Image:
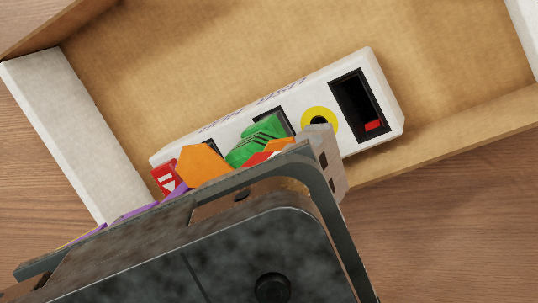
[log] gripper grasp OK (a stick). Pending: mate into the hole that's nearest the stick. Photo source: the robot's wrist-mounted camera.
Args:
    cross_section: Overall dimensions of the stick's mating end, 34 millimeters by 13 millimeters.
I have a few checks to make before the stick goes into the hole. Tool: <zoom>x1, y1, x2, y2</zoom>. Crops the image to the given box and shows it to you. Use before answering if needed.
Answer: <zoom>230, 10, 460, 240</zoom>
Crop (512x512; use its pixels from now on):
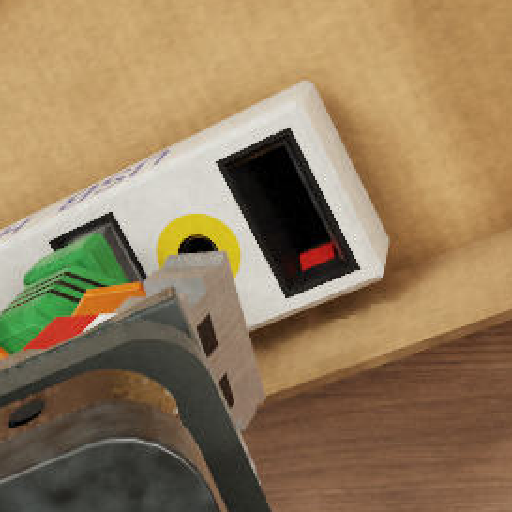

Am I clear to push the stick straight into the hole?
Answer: Not yet. Tilt the stick's back end 8° right and 11° closer to the camera, pivoting on its leading end. Turn it 14° counterclockwise, as seen from its back end. Move the stick 3.7 mm right. Then push it straight in.
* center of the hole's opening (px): (287, 215)
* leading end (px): (221, 323)
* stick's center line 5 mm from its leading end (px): (212, 335)
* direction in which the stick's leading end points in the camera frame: [0.47, -0.46, 0.75]
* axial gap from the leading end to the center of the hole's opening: 78.5 mm
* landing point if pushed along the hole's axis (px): (275, 209)
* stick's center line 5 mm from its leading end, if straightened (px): (216, 333)
